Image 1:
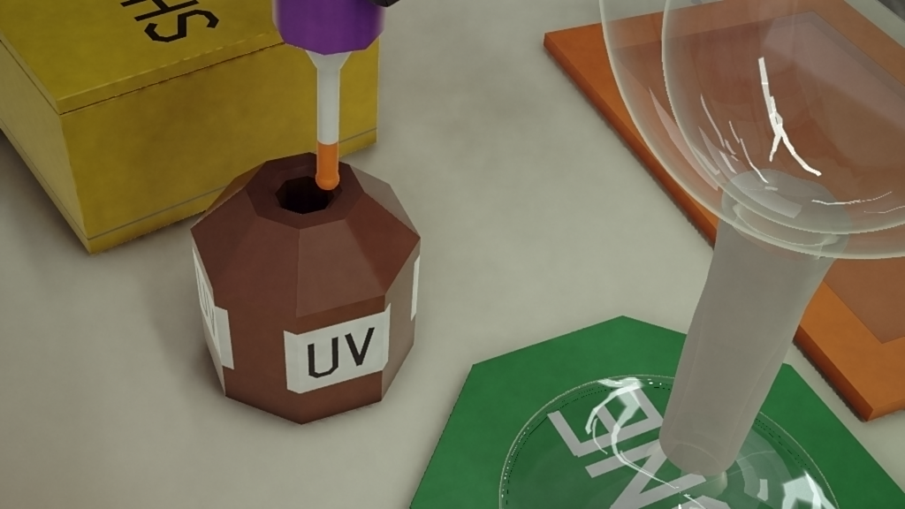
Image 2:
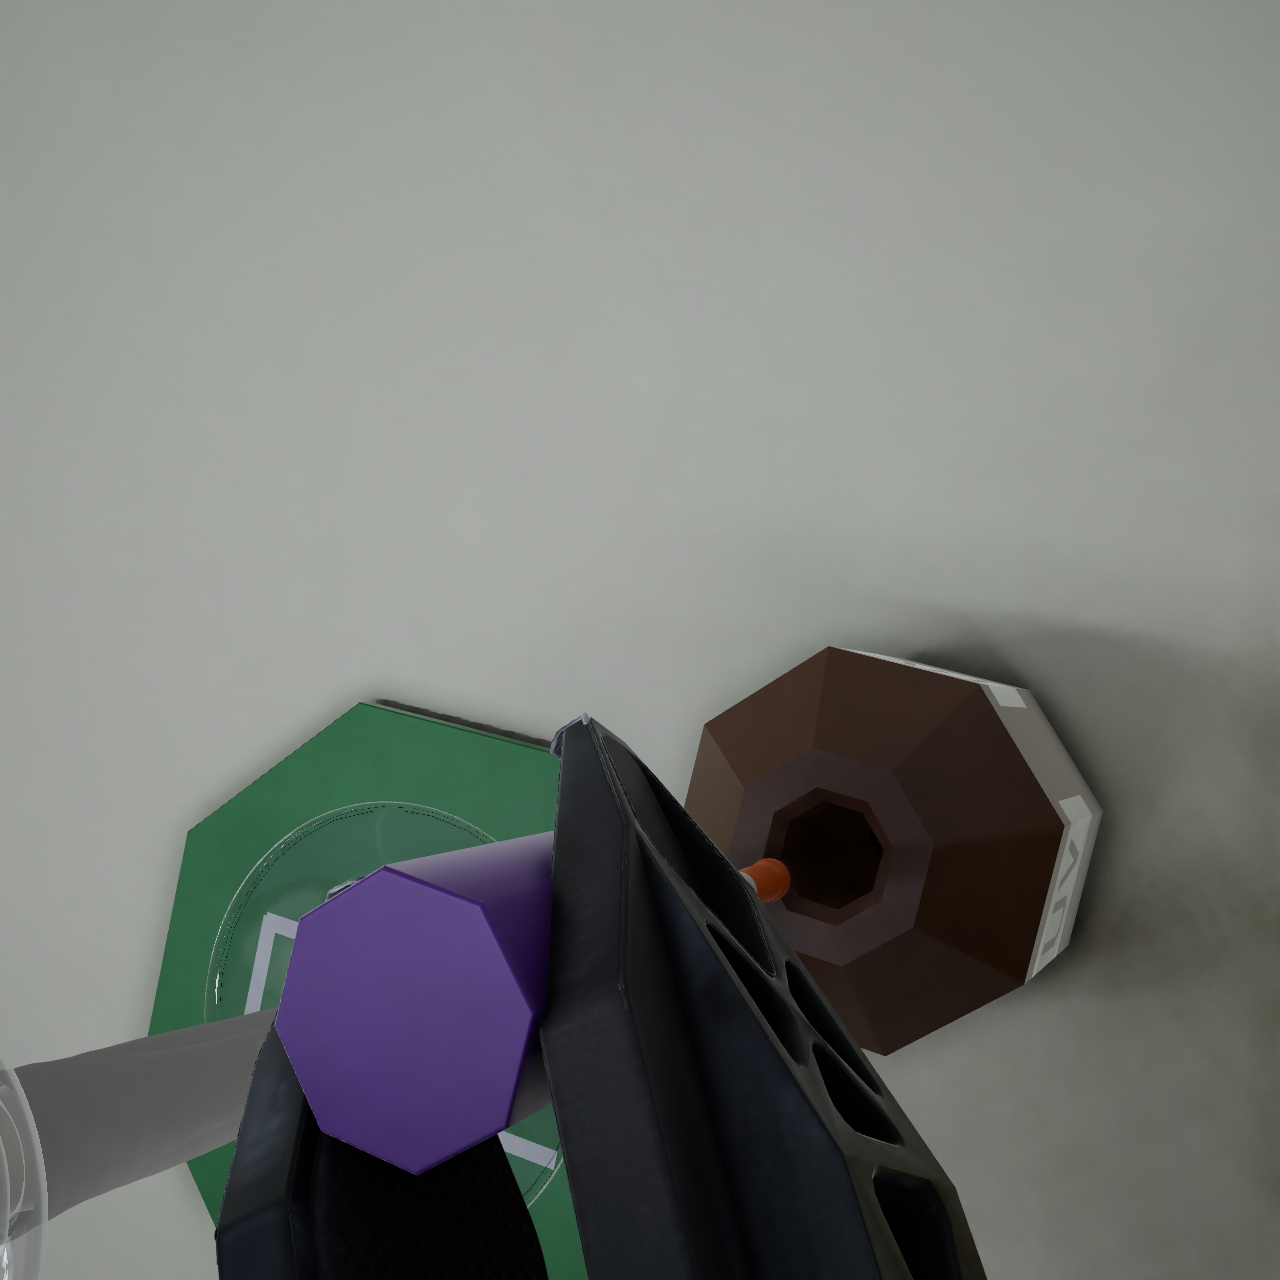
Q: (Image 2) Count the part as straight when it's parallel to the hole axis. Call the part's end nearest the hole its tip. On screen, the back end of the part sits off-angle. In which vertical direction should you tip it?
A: Up
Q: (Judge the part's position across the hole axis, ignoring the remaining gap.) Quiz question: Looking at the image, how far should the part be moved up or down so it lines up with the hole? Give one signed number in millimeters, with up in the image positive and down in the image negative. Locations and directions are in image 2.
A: +1 mm
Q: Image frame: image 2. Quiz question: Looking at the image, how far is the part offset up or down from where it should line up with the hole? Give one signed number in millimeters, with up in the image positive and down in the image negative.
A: -1 mm
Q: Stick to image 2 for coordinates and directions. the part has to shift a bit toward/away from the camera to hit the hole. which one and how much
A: toward, 5 mm
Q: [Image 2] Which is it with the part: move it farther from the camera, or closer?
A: Move it closer to the camera, 5 mm.
